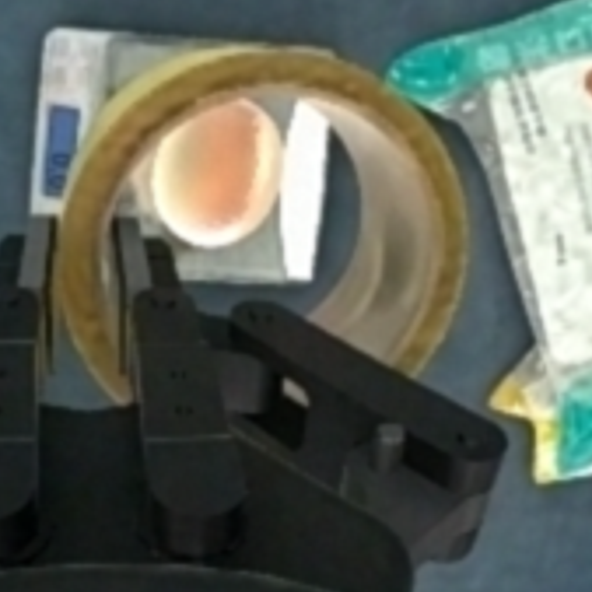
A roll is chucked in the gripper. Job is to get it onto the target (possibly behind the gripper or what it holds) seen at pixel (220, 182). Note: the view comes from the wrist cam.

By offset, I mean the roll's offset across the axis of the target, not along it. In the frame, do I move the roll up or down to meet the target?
up
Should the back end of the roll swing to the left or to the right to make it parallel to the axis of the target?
Left
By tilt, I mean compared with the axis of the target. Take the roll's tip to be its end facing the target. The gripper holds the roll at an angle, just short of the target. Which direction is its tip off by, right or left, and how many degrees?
Left, 7 degrees
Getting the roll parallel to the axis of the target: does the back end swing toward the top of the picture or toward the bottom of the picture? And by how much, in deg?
2 degrees up
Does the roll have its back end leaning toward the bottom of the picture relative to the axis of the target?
Yes
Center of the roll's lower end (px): x=233, y=217
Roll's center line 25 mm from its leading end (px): x=251, y=238
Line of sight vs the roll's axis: 17 degrees
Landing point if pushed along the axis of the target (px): x=223, y=191
